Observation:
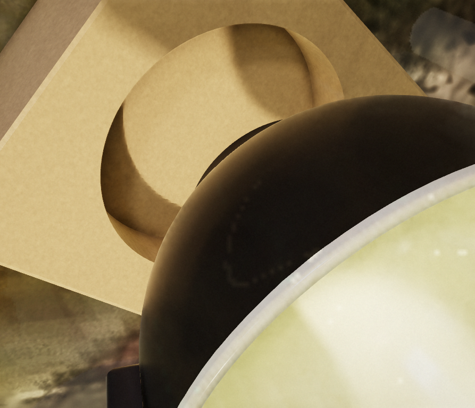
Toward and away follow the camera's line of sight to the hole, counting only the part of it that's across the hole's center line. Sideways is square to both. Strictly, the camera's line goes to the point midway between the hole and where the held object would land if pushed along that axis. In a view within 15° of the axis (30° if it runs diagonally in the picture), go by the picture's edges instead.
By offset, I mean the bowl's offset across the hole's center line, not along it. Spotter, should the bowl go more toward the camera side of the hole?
No
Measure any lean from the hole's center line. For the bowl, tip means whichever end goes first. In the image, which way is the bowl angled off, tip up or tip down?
Tip up
